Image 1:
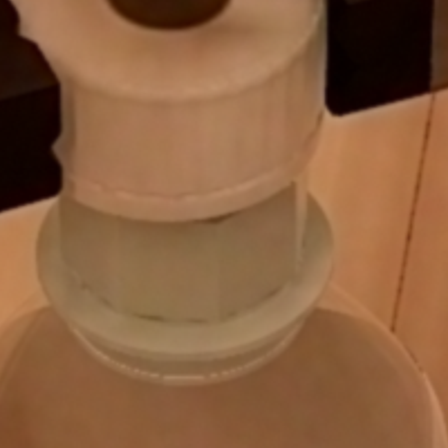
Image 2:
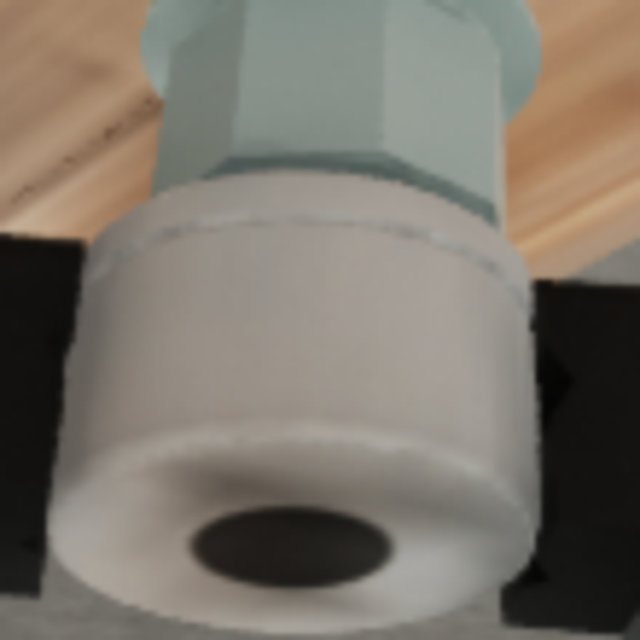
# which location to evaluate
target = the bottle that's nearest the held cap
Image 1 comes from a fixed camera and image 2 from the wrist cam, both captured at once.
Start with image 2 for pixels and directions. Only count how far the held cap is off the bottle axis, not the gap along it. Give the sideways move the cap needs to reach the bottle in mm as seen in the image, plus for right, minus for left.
+1.5 mm
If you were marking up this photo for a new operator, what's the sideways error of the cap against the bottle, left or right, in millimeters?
Left, 1.5 mm
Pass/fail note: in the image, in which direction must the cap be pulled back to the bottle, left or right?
Right
